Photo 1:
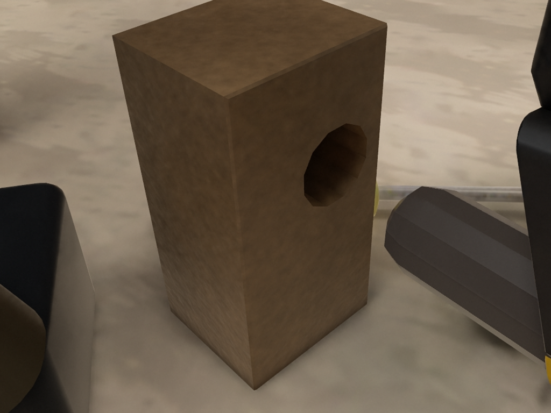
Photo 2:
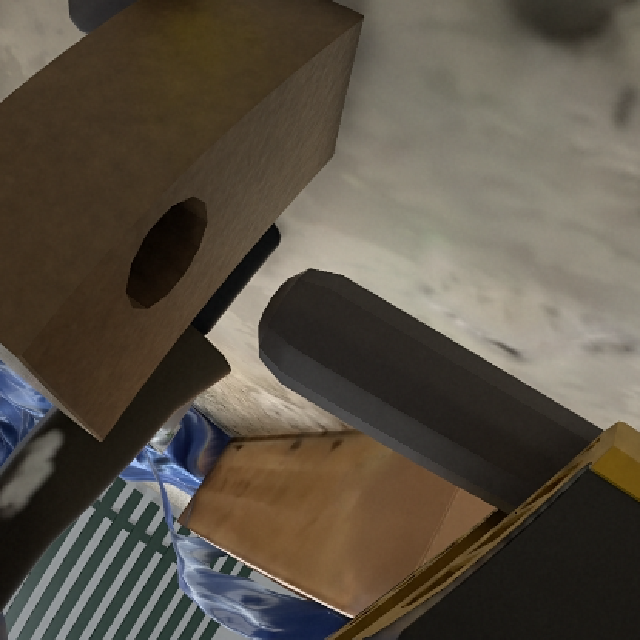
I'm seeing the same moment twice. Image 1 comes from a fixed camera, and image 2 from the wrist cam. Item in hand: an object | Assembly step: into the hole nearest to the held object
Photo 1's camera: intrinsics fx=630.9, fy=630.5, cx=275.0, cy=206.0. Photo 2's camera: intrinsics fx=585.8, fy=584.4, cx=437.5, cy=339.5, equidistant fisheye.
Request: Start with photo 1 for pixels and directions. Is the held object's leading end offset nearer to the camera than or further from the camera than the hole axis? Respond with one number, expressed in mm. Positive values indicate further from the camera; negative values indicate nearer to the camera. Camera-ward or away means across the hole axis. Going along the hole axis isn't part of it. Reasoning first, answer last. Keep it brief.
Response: Photo 1: leading end at (400, 215), hole at (336, 166)
Photo 2: leading end at (273, 305), hole at (168, 254)
Let g be the gap along the axis, d the offset away from photo 1's camera, and s the offset downward in photo 1
s ≈ 3.0 mm
In photo 1 it looks 20.4 mm out along the axis: 0.83 g + 0.56 d - 0.01 s = 20.4
In photo 2 it looks -2.6 mm across the axis (down is positive): -0.92 d - 0.4 s = -2.6
Solving: g = 23.6 mm, d = 1.5 mm
=> 1.5
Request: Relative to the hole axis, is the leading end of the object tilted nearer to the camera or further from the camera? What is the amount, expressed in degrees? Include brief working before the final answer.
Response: Leading end at (400, 215)
30 mm back along its center line: (504, 276)
If it were straight, that would be at (505, 275)
The difference has a component of 0.5 px further from the camera
At about 1.34 px/mm, that's 0.5 / 1.34 = 0.4 mm
Its rear end leans asin(0.4 / 30) = 1° that way, so its leading end points nearer to the camera
=> 1° nearer
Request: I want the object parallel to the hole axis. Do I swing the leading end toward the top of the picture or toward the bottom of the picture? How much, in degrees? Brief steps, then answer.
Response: Leading end at (400, 215)
30 mm back along its center line: (504, 276)
If it were straight, that would be at (505, 275)
The difference has a component of 1.1 px toward the bottom of the picture
At about 4.43 px/mm, that's 1.1 / 4.43 = 0.2 mm
Its rear end leans asin(0.2 / 30) = 0° that way
=> 0°
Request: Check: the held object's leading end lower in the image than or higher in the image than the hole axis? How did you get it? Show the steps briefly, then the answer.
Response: Leading end at (400, 215), hole at (336, 166)
Gap along the axis ≈ 23.6 mm
Pushed straight in, it lands at (333, 177)
Its miss has a component of 10.8 px toward the bottom of the picture
Scale that way ≈ 3.64 px/mm
Offset = 10.8 / 3.64 = 3.0 mm
=> lower
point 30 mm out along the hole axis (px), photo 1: (424, 215)
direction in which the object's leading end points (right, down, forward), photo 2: [-0.86, -0.50, -0.03]
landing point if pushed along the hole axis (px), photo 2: (179, 245)
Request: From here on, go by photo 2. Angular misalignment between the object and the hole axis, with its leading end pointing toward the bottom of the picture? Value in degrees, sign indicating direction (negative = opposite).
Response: 1
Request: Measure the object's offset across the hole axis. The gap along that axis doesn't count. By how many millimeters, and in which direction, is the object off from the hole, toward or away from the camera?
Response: 2.1 mm away from the camera
